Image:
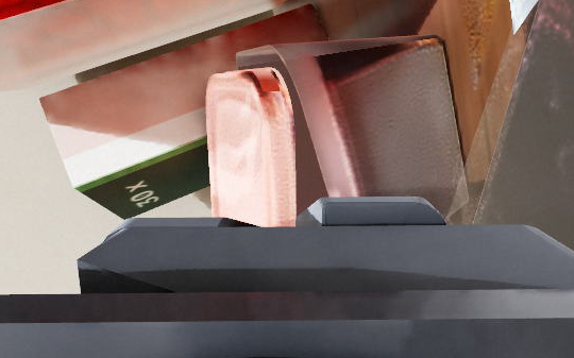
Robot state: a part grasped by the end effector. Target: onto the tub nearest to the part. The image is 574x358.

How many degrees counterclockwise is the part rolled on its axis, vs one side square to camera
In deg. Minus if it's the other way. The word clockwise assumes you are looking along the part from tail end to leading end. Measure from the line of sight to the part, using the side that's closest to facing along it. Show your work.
Across its leading end, its midline runs from (247, 69) to (255, 302)
Square to the camera, that would run from (239, 74) to (263, 313)
So it's rolled about 15° clockwise
Final answer: -15

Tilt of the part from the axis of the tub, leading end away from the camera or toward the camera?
Away

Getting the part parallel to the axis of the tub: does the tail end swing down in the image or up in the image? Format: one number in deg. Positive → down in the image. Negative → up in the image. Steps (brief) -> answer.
Leading end at (251, 195)
10 mm back along its center line: (229, 197)
If it were straight, that would be at (230, 203)
The difference has a component of 6.2 px up in the image
At about 2.3 px/mm, that's 6.2 / 2.3 = 2.7 mm
Its tail end leans asin(2.7 / 10) = 16° that way, so its leading end points down in the image
Final answer: +16

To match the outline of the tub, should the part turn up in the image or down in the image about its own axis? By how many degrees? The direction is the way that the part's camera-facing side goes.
Down, 1°
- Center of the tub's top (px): (287, 163)
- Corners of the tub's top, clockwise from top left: (230, 53), (283, 39), (365, 314), (289, 224)
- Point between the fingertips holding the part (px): (282, 243)
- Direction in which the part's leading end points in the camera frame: [0.94, -0.10, 0.32]
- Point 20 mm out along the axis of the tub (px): (244, 180)
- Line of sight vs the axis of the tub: 79°
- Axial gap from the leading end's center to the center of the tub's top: 18.7 mm
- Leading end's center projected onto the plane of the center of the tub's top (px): (290, 179)
